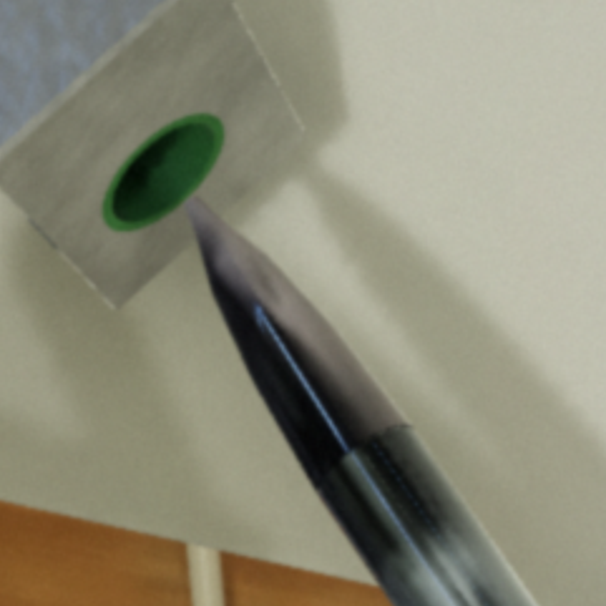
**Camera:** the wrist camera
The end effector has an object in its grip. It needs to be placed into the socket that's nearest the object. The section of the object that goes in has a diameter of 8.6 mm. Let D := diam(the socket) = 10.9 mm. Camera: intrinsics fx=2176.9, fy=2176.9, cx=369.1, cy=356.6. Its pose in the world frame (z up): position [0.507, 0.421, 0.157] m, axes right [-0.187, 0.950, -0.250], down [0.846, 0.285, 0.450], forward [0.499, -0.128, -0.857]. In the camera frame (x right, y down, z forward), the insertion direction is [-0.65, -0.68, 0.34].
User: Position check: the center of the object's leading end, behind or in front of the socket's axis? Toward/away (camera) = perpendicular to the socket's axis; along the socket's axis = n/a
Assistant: In front
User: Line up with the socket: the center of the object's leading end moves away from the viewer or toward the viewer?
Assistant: Away
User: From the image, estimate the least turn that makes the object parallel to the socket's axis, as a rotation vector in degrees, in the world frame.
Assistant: [-6, -1, 6]
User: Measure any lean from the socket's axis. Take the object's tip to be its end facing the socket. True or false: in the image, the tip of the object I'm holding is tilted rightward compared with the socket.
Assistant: True
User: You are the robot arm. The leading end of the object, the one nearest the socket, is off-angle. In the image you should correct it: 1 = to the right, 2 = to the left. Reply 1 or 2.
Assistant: 2
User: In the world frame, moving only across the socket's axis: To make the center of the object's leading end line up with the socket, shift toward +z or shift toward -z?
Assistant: -z
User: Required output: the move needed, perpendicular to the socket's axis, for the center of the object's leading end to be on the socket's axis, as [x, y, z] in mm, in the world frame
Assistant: [2.4, 0.6, -2.8]
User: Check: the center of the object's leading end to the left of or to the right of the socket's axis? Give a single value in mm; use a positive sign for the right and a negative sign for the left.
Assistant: 0.0
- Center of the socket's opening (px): (164, 173)
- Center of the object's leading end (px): (191, 201)
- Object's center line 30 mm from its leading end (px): (393, 497)
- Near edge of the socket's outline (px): (142, 151)
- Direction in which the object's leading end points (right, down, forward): [-0.54, -0.77, 0.34]
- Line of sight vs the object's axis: 64°
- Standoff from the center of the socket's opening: 5.4 mm
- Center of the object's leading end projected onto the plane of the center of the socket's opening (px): (149, 158)
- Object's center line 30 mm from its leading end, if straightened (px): (438, 460)
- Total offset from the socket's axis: 3.8 mm
